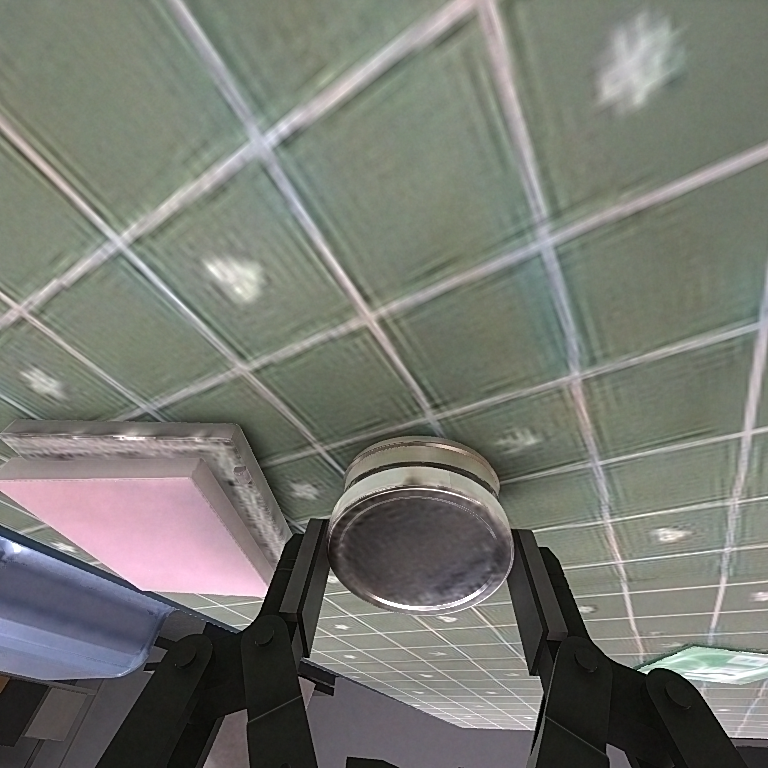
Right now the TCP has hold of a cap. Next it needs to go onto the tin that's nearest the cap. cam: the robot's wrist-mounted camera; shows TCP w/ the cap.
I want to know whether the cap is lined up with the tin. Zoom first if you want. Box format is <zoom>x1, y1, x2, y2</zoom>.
<zoom>260, 330, 580, 650</zoom>
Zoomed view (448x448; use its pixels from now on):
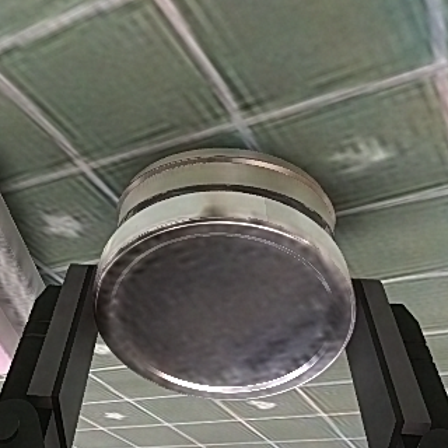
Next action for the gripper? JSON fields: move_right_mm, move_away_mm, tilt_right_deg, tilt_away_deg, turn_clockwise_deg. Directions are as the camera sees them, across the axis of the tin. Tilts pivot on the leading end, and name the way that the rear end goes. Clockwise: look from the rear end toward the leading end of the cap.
{"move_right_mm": 0.6, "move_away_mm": 5.4, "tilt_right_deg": -1, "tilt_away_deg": 16, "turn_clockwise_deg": 0}
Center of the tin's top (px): [223, 248]
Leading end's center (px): [220, 290]
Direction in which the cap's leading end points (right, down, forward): [0.07, -0.44, 0.90]
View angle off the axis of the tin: 61°
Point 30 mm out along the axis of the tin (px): [222, 357]
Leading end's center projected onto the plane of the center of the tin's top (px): [221, 239]
